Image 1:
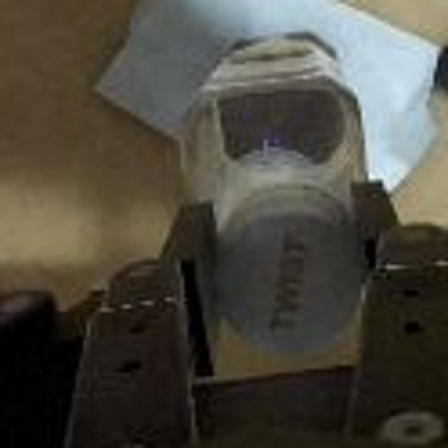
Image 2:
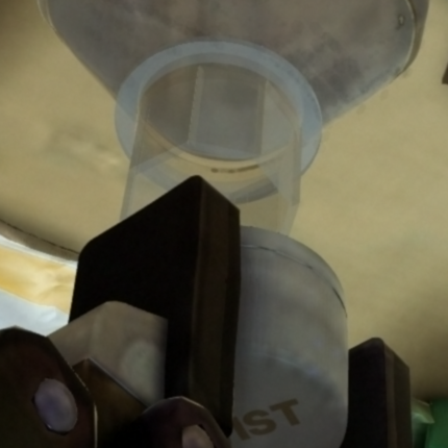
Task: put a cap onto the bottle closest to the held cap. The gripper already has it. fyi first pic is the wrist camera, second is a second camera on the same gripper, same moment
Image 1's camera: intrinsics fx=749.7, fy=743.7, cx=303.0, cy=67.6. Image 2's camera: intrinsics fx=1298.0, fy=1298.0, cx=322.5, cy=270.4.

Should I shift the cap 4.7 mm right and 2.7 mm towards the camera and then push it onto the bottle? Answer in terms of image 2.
No. That move goes the wrong way. Swing the cap's back end 3° left and 3° away from the camera, pivoting on its leading end. Move the cap 4.7 mm left and 2.7 mm towards the camera. Then push it straight on.
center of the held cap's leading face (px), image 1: (290, 251)
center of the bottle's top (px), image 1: (270, 233)
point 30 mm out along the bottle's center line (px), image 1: (266, 284)
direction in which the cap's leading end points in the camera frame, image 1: [-0.01, -0.07, 1.00]
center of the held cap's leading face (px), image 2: (231, 313)
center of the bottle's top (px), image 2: (207, 211)
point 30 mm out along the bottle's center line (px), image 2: (190, 366)
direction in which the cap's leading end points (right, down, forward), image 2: [-0.05, -0.67, 0.74]
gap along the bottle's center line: 17.3 mm
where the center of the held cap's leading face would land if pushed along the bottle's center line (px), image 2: (238, 228)
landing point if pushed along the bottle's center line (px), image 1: (290, 225)
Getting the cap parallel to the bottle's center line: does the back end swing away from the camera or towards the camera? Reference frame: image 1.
away
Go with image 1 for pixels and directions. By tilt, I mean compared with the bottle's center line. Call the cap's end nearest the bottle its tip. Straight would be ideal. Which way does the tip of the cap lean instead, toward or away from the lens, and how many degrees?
Away from the lens, 4°
